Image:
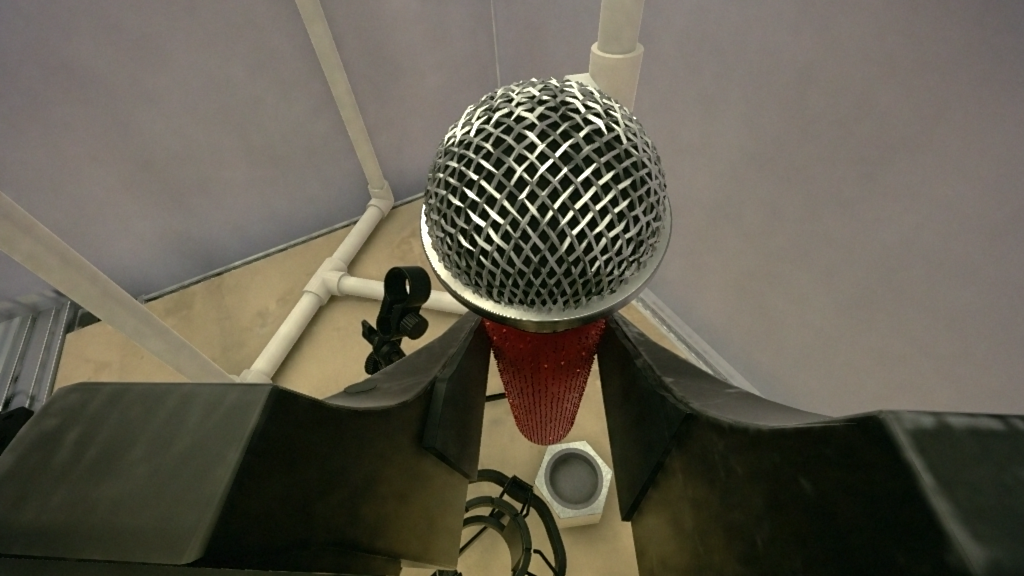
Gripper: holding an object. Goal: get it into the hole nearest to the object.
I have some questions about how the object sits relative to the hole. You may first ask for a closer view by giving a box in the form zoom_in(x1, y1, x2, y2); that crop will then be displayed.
zoom_in(360, 196, 740, 576)
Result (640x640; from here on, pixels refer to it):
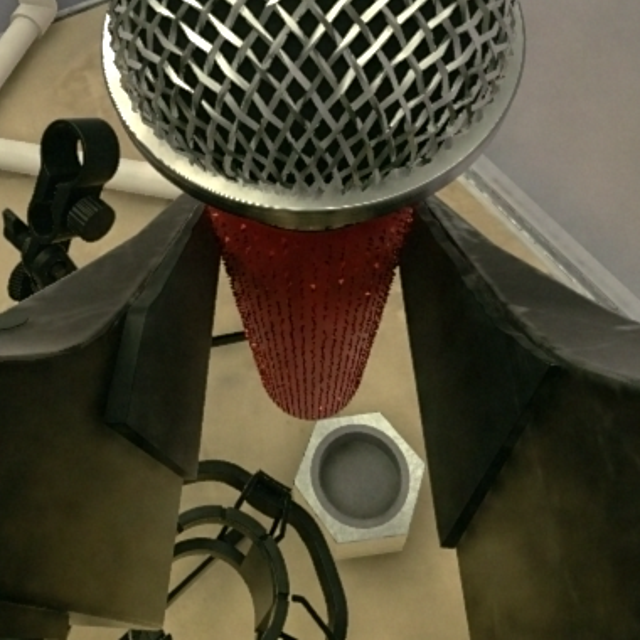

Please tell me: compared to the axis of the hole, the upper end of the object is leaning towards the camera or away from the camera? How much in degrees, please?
12° towards

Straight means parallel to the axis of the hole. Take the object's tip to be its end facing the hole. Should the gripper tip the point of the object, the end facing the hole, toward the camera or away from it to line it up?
Toward the camera

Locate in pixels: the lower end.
[310, 369]

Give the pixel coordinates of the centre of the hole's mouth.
[359, 473]

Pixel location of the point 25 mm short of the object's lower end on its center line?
[310, 355]

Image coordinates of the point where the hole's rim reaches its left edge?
[318, 469]

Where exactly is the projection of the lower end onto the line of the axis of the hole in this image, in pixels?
[374, 370]

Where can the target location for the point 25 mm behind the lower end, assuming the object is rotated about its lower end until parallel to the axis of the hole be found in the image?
[309, 341]

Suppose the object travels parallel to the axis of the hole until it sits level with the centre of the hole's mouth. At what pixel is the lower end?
[313, 472]
